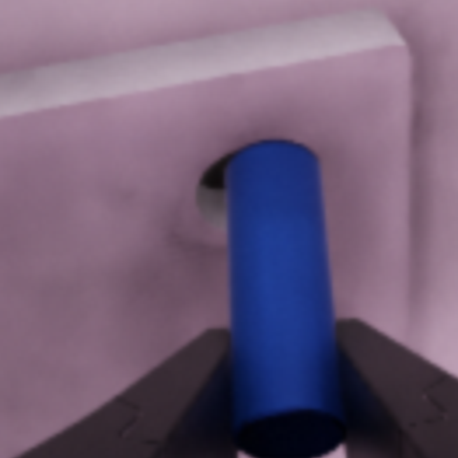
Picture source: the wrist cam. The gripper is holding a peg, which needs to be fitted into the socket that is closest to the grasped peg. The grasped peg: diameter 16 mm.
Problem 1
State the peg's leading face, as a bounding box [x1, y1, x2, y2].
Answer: [225, 137, 321, 200]
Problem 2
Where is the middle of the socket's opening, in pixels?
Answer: (244, 192)
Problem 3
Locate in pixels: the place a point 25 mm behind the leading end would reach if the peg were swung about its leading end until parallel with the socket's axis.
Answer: (312, 260)
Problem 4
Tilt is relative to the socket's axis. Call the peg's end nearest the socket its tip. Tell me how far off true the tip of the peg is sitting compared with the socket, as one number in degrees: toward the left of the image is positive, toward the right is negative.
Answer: -15°
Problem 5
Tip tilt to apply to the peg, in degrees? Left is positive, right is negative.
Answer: +15°
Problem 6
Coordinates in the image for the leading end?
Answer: (273, 169)
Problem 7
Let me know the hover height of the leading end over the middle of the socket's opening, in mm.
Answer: 7.1 mm
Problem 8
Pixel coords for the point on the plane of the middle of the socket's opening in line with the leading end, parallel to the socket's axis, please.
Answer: (263, 147)
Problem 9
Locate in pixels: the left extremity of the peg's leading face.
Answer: (227, 179)
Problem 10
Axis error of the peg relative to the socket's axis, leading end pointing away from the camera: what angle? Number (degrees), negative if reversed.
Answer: -11
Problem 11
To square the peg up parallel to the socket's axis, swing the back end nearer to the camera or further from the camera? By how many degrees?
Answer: Nearer, 11 deg
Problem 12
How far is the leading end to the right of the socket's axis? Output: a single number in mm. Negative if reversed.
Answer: 5.9
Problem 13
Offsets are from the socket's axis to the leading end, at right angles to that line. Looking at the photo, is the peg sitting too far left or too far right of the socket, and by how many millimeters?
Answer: Too far right, 5.9 mm
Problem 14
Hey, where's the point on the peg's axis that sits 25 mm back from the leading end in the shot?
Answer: (280, 292)
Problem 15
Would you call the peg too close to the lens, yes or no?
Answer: Yes
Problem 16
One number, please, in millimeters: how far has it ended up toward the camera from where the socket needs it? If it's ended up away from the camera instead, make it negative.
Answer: +7.2 mm
